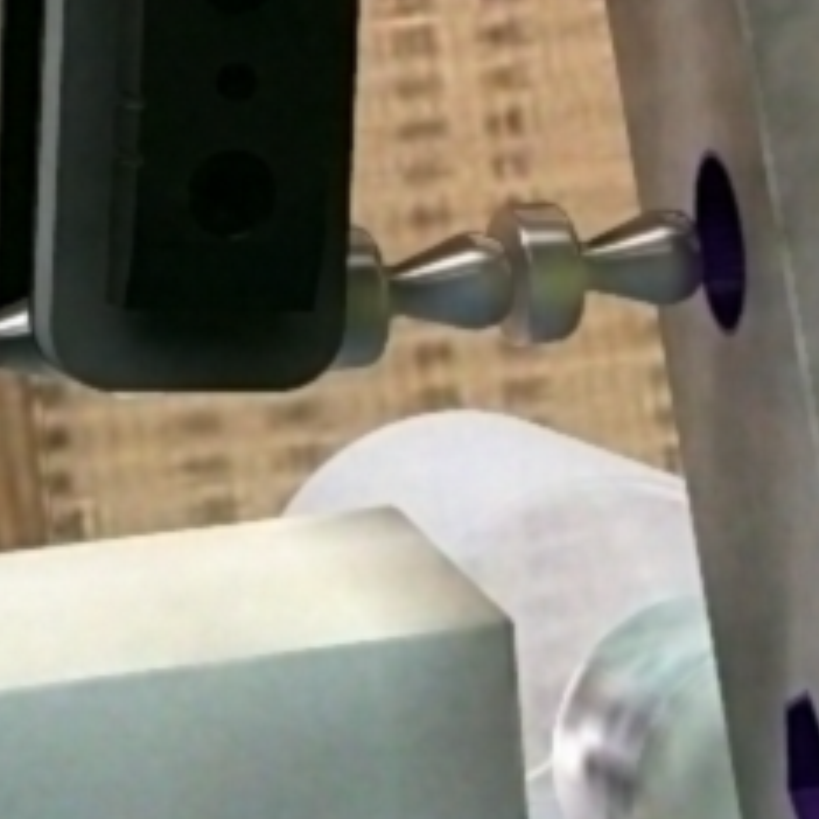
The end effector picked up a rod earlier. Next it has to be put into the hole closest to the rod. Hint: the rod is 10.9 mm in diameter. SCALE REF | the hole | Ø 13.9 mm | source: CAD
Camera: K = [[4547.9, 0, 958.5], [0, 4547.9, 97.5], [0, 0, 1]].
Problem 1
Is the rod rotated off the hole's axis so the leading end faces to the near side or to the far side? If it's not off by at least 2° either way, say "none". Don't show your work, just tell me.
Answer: Far side
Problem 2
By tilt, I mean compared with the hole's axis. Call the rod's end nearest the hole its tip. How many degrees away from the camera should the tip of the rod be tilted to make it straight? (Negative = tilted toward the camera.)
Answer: -6°
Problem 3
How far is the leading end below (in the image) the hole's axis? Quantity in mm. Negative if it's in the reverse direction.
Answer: 0.6
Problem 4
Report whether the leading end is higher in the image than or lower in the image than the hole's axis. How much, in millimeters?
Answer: Lower, 0.6 mm
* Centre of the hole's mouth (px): (719, 242)
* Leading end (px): (692, 253)
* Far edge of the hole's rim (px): (697, 245)
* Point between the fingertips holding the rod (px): (159, 272)
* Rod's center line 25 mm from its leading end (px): (390, 291)
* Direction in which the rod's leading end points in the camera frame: [0.90, -0.10, 0.41]
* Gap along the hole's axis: 2.3 mm
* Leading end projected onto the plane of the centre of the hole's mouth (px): (721, 250)
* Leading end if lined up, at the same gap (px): (691, 246)
